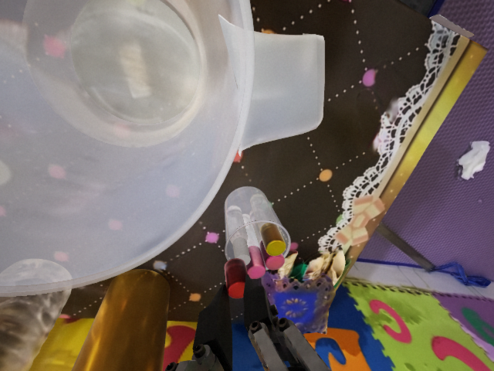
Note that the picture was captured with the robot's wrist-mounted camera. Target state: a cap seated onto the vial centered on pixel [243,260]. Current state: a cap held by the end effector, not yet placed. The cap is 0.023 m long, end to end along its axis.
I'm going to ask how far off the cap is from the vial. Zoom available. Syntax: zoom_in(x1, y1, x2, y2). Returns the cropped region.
zoom_in(170, 210, 270, 310)
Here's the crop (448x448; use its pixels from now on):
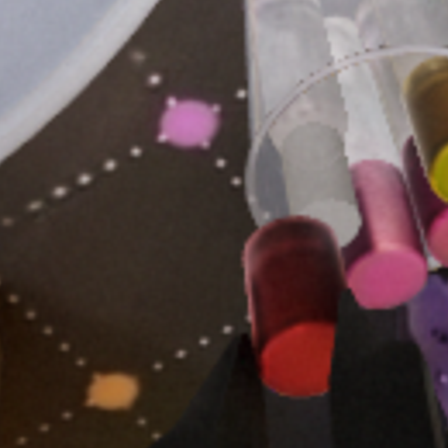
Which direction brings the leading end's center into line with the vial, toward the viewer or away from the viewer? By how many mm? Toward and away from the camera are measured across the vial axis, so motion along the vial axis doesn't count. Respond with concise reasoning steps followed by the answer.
Leading end at [291, 251], vial at [326, 225]
Gap along the axis ≈ 6.4 mm
Pushed straight on, it lands at [287, 224]
Its miss has a component of 9.6 px toward the viewer
Scale that way ≈ 4.07 px/mm
Offset = 9.6 / 4.07 = 2.4 mm
Final answer: 2.4 mm away
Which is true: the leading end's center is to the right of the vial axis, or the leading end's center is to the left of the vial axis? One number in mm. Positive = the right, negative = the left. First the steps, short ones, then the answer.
Leading end at [291, 251], vial at [326, 225]
Gap along the axis ≈ 6.4 mm
Pushed straight on, it lands at [287, 224]
Its miss has a component of 39.0 px to the left
Scale that way ≈ 5.55 px/mm
Offset = 39.0 / 5.55 = 7.0 mm
Final answer: -7.0
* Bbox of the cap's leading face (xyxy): [243, 215, 338, 286]
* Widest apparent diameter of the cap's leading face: 96 px
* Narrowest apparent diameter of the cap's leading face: 69 px
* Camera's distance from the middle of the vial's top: 20.8 cm
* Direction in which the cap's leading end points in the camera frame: [-0.17, -0.46, 0.87]
